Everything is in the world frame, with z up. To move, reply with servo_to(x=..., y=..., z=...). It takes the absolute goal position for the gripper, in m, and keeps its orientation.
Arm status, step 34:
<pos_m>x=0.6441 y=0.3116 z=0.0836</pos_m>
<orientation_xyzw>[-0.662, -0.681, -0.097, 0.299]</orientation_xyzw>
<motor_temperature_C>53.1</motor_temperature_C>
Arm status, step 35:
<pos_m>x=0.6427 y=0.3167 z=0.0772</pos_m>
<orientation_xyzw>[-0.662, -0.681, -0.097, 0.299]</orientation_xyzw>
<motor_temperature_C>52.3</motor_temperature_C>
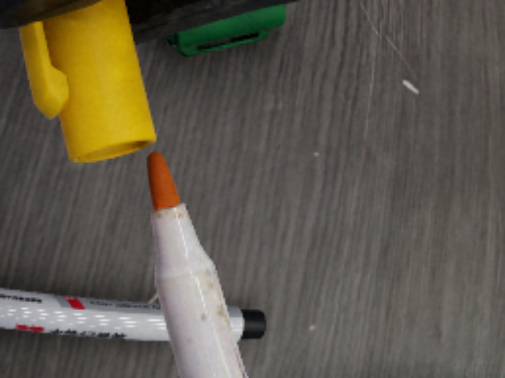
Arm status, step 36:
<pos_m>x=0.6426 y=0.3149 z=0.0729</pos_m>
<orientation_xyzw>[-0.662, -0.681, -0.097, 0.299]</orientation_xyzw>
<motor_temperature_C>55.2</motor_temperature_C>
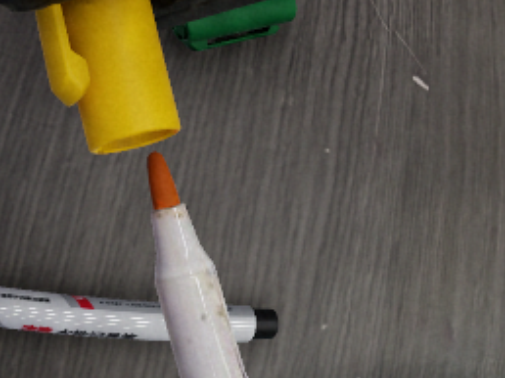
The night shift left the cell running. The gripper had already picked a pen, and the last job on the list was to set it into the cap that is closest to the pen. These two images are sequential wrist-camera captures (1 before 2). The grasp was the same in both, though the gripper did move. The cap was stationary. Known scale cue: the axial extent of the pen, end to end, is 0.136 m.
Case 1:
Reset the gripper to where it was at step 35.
servo_to(x=0.6427, y=0.3167, z=0.0772)

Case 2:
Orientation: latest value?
[-0.662, -0.681, -0.097, 0.299]
